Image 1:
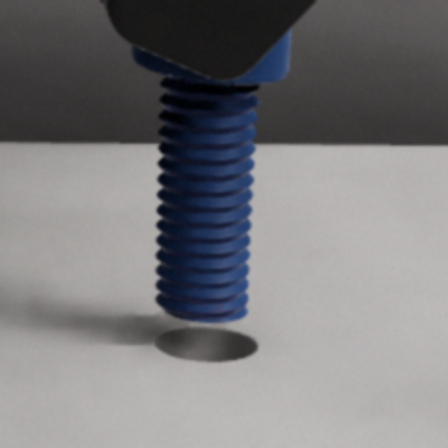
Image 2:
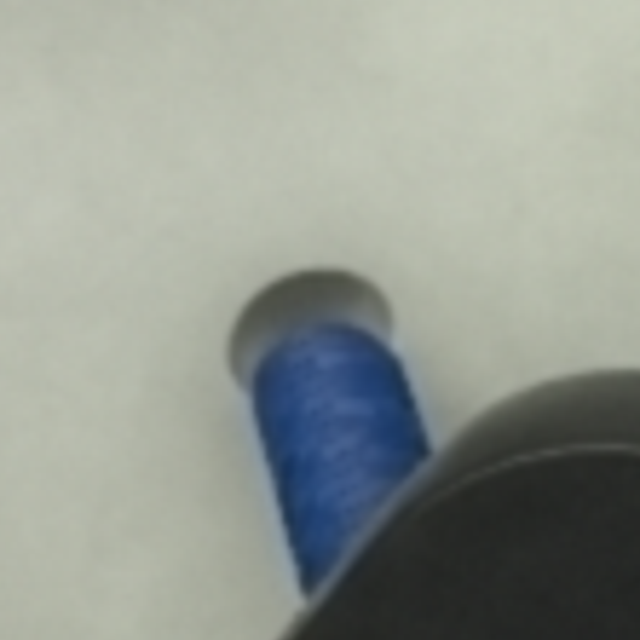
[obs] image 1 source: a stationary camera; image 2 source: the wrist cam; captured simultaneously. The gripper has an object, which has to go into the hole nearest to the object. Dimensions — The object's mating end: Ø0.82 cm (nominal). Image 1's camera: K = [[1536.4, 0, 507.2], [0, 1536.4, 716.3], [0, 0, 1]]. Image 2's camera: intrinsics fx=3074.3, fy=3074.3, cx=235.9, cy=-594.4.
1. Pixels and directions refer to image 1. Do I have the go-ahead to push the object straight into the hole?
Yes. It's lined up and straight, so push it straight in.
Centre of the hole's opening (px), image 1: (206, 343)
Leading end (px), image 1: (201, 308)
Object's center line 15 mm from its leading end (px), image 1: (206, 135)
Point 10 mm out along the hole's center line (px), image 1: (206, 232)
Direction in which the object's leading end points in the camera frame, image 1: [-0.13, 0.84, 0.52]
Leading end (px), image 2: (326, 386)
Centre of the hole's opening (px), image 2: (312, 343)
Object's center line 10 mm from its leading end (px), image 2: (367, 509)
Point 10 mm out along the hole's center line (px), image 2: (356, 465)
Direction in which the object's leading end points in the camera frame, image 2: [-0.18, -0.32, 0.93]
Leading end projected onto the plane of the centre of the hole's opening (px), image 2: (313, 350)
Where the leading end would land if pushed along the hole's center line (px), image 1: (202, 341)
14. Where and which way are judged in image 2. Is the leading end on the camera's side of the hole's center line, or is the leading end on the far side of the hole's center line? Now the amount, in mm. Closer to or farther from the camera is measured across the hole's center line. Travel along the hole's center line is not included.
0 mm
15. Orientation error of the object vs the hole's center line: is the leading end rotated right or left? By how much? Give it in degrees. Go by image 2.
Right, 1°
